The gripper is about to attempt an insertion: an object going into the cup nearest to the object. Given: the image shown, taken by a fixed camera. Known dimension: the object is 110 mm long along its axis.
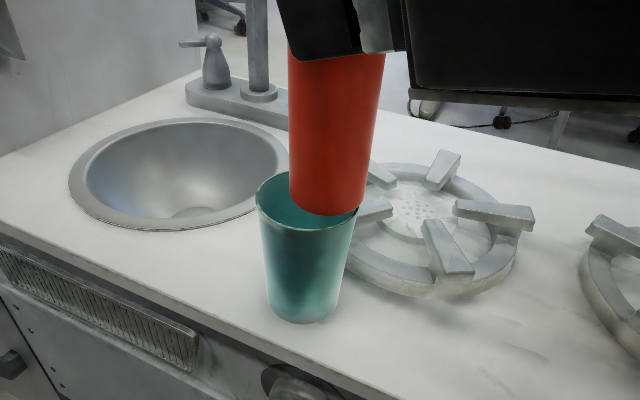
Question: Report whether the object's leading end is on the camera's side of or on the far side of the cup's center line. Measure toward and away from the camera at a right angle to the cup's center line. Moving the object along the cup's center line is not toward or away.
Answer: Far side

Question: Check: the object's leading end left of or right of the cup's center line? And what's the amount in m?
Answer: 0.008 m right

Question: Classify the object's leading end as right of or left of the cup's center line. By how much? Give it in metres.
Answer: 0.008 m right

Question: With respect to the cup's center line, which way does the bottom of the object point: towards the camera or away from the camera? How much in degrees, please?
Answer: 4 degrees away

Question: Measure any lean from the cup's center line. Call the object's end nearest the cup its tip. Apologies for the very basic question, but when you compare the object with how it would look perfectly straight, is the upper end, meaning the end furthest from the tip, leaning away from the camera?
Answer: No

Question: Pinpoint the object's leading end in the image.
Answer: (326, 191)

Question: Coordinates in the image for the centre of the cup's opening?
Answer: (307, 196)

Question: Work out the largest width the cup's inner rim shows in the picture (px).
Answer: 99

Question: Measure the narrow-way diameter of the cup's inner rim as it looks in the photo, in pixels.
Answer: 58

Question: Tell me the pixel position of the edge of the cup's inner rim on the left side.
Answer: (258, 192)

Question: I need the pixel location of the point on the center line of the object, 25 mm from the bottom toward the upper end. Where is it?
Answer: (330, 145)

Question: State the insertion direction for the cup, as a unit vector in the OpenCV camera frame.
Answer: [-0.06, 0.80, 0.59]

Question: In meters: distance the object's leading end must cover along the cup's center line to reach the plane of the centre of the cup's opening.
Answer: 0.002 m

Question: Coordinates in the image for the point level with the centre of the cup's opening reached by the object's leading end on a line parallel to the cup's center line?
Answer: (326, 195)

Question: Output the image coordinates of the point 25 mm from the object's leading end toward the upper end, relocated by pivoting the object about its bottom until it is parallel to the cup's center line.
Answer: (331, 142)

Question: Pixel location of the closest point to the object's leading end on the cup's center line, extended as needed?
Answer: (308, 192)
